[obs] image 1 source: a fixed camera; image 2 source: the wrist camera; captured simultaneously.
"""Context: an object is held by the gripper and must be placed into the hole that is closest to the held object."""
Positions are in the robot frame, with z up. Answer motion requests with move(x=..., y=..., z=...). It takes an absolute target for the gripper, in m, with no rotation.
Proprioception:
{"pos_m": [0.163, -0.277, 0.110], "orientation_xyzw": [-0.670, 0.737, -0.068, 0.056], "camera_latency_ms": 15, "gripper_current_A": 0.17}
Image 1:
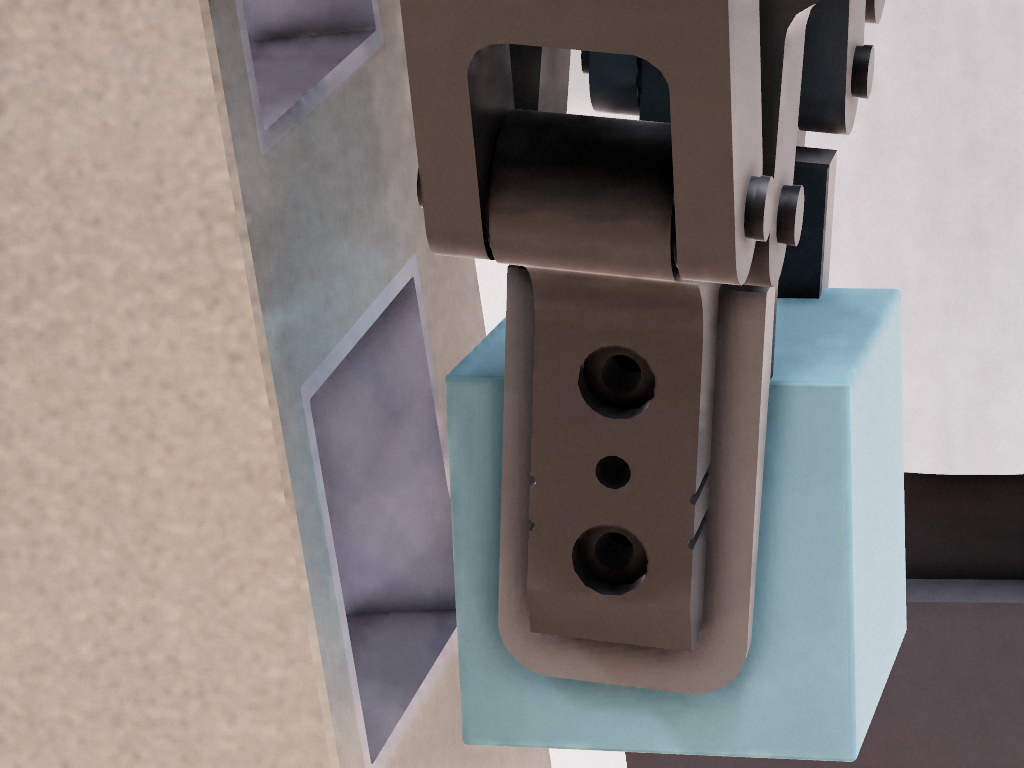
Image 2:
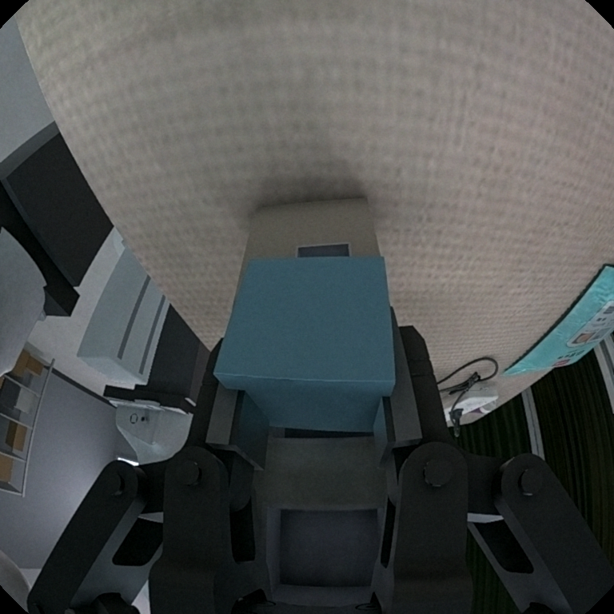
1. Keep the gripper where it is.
move(x=0.163, y=-0.277, z=0.110)
